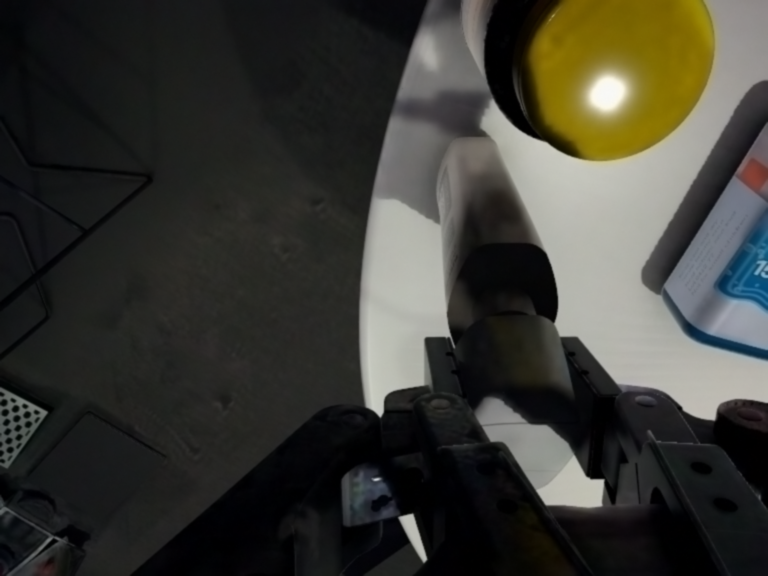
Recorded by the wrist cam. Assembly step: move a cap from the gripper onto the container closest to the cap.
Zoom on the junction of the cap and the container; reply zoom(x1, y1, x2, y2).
zoom(370, 210, 640, 480)
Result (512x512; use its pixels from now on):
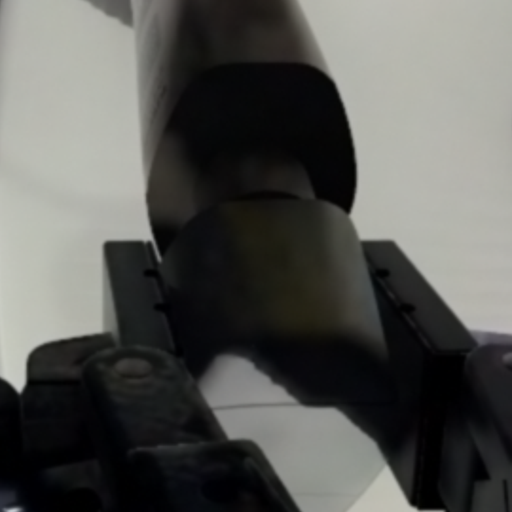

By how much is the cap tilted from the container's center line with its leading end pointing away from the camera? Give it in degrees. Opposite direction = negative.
-11.0

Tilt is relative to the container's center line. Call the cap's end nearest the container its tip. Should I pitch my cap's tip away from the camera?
Yes.

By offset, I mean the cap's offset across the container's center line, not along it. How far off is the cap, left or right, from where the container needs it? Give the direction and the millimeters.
4 mm left

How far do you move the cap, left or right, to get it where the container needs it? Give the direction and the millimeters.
4 mm right

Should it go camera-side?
Yes.

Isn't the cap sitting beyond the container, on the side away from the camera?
Yes

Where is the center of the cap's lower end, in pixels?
[253, 310]

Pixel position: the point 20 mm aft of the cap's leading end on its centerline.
[279, 431]

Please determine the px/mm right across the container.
7.0

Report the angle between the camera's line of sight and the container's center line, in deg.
37.9 degrees

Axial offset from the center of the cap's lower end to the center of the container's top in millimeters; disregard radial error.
6 mm

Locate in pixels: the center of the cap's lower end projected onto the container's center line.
[271, 269]

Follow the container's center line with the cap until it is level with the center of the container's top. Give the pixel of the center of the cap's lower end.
[247, 282]
